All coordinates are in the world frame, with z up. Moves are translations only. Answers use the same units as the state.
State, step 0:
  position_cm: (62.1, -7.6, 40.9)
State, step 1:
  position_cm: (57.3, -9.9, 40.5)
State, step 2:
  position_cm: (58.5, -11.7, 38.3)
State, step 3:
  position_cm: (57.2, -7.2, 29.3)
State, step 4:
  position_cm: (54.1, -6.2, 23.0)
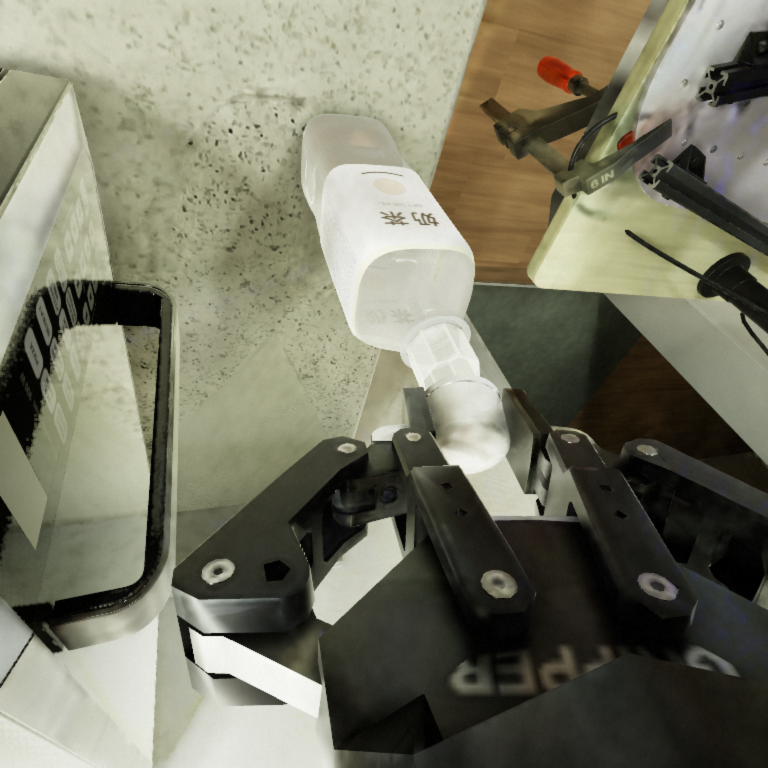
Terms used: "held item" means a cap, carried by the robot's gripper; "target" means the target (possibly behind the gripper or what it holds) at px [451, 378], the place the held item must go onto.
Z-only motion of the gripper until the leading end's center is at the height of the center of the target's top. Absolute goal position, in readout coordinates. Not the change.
(54.1, -6.2, 21.6)
